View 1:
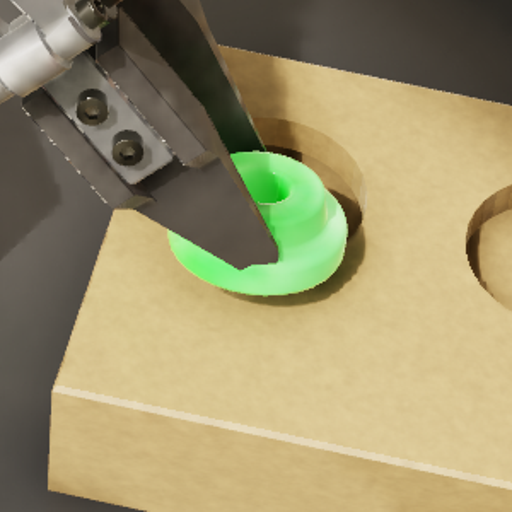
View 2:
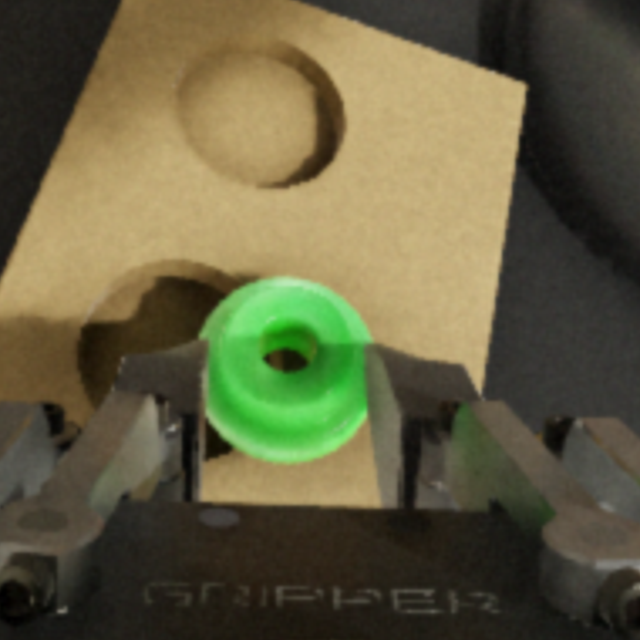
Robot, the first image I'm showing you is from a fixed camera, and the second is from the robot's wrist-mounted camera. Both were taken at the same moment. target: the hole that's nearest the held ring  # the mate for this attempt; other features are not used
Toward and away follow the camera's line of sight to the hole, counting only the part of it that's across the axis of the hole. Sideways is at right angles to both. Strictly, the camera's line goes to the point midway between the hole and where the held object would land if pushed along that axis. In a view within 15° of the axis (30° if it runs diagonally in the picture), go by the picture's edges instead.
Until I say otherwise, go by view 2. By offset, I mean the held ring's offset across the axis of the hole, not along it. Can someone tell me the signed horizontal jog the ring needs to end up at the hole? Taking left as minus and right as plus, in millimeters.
-17.8 mm
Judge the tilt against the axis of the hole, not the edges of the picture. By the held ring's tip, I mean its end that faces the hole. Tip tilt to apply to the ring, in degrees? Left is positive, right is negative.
+11.7°
